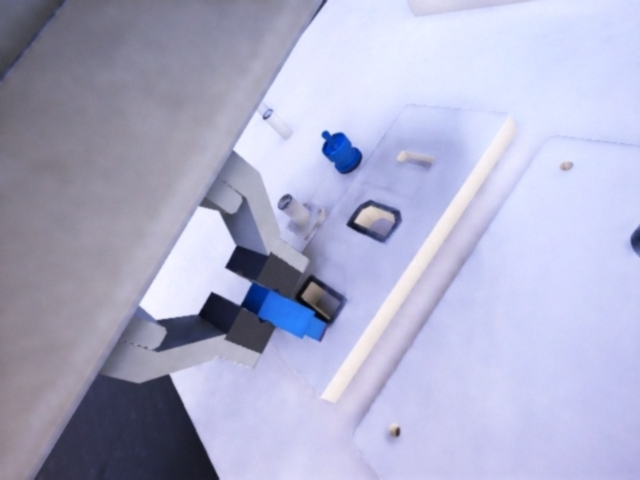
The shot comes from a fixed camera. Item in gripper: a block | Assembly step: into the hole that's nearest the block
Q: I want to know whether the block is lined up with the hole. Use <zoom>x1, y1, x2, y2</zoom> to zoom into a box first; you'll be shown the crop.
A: <zoom>240, 270, 390, 420</zoom>
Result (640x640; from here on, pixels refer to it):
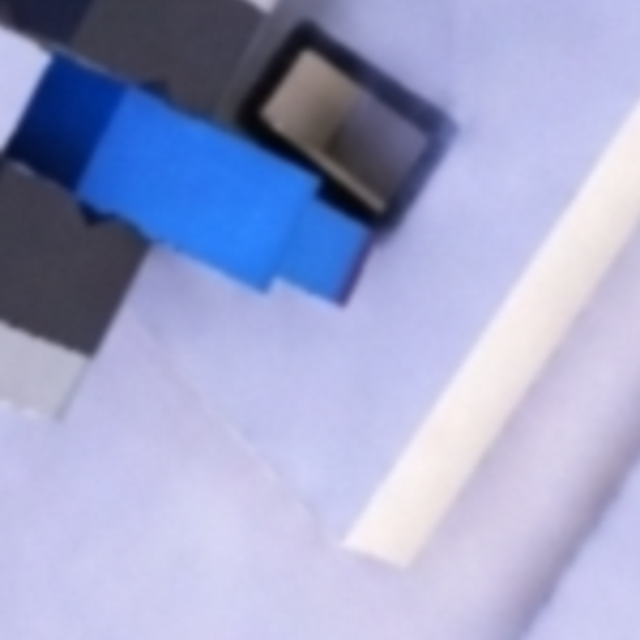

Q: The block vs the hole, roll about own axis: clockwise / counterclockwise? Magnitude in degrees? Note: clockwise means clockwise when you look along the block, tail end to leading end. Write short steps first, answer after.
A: Across its leading end, its midline runs from [269, 270] to [303, 198]
Matched to the hole, that would run from [264, 267] to [308, 201]
So it's rolled about 11° counterclockwise
Answer: 11° counterclockwise

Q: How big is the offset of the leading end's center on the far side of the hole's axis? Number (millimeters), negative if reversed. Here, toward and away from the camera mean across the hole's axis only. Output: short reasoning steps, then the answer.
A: Leading end at [286, 234], hole at [338, 124]
Gap along the axis ≈ 4.0 mm
Pushed straight in, it lands at [314, 249]
Its miss has a component of 40.7 px to the near side
Scale that way ≈ 8.53 px/mm
Offset = 40.7 / 8.53 = 4.8 mm
Answer: -4.8

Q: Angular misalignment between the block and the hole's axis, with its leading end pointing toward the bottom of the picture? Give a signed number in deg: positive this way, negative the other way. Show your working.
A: Leading end at [286, 234]
20 mm back along its center line: [123, 151]
If it were straight, that would be at [125, 147]
The difference has a component of 4.6 px toward the bottom of the picture
At about 13.62 px/mm, that's 4.6 / 13.62 = 0.3 mm
Its tail end leans asin(0.3 / 20) = 1° that way, so its leading end points toward the top of the picture
Answer: -1
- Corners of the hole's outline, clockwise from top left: [301, 43], [432, 138], [379, 214], [253, 112]
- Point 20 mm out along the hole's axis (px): [192, 31]
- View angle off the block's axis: 43°
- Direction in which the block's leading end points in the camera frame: [0.59, 0.46, 0.67]
